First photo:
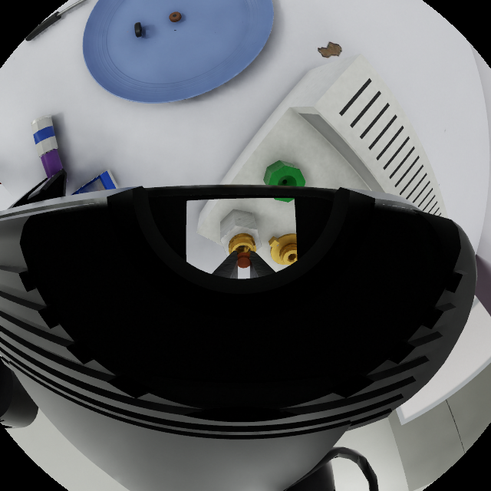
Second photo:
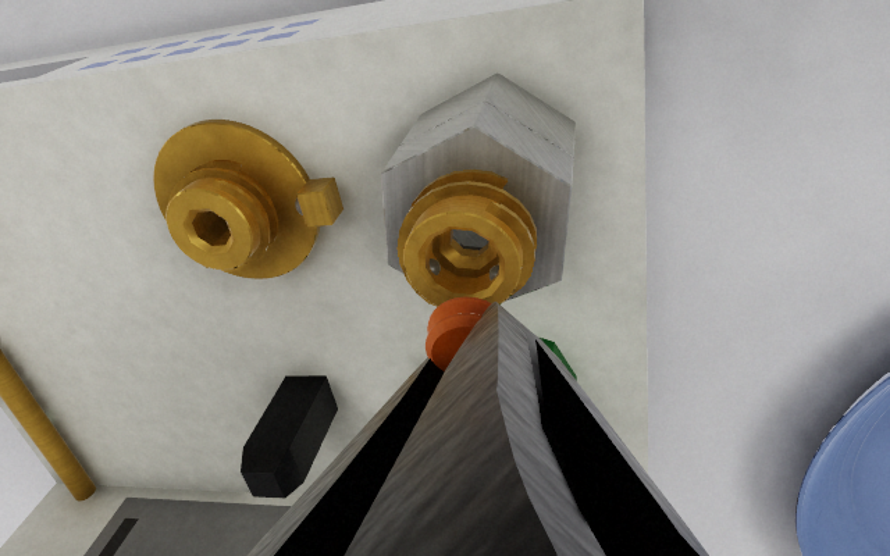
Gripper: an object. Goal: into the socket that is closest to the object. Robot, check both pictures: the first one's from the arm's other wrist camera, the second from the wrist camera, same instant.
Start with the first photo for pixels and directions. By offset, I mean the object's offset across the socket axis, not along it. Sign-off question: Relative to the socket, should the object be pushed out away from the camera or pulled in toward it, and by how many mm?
Out away from the camera, 4.0 mm
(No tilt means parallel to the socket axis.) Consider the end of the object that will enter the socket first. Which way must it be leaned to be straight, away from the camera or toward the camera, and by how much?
Toward the camera, 7°
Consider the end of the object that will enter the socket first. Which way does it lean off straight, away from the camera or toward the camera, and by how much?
Away from the camera, 7°
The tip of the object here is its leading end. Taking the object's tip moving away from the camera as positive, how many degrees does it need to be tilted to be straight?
-7°
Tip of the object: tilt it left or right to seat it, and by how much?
Left by 4°
